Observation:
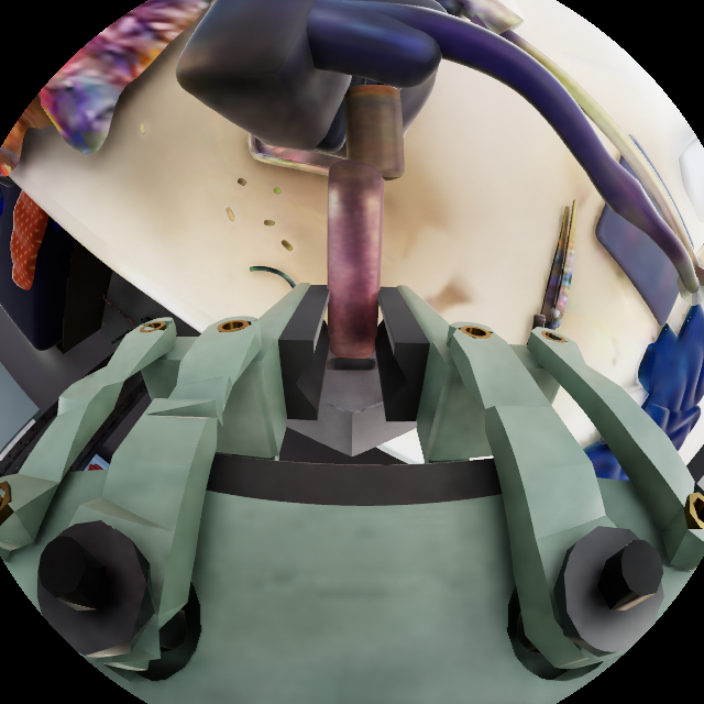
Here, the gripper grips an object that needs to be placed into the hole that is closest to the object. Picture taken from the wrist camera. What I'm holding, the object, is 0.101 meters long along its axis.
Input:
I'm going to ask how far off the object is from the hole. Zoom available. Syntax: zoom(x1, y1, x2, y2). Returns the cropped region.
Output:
zoom(220, 200, 490, 470)
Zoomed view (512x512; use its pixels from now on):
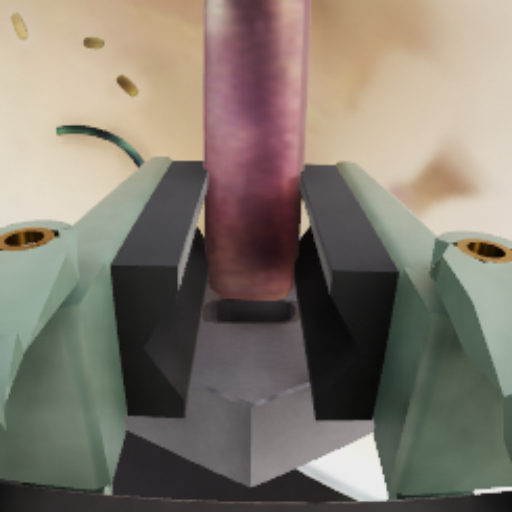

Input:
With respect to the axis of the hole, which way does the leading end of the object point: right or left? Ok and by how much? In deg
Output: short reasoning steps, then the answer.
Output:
Leading end at [253, 296]
50 mm back along its center line: [257, 43]
If it were straight, that would be at [255, 43]
The difference has a component of 2.0 px right
At about 5.72 px/mm, that's 2.0 / 5.72 = 0.3 mm
Its back end leans asin(0.3 / 50) = 0° that way
Answer: 0°

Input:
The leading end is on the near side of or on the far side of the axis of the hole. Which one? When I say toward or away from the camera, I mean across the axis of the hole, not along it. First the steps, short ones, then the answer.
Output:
Leading end at [253, 296], hole at [252, 311]
Gap along the axis ≈ 6.3 mm
Pushed straight in, it lands at [253, 322]
Its miss has a component of 11.5 px to the near side
Scale that way ≈ 2.33 px/mm
Offset = 11.5 / 2.33 = 4.9 mm
Answer: near side

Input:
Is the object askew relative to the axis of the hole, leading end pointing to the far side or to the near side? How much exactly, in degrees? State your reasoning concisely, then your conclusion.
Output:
If it were straight, the object would be seen about 62° from end-on
It's seen about 62° from end-on
Its back end leans 62 - 62 = 0°
Answer: 0°

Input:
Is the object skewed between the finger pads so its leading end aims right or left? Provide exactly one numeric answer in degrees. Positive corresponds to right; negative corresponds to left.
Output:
+1
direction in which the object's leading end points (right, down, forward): [-0.01, 0.89, 0.46]
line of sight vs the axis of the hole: 60°
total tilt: 1°
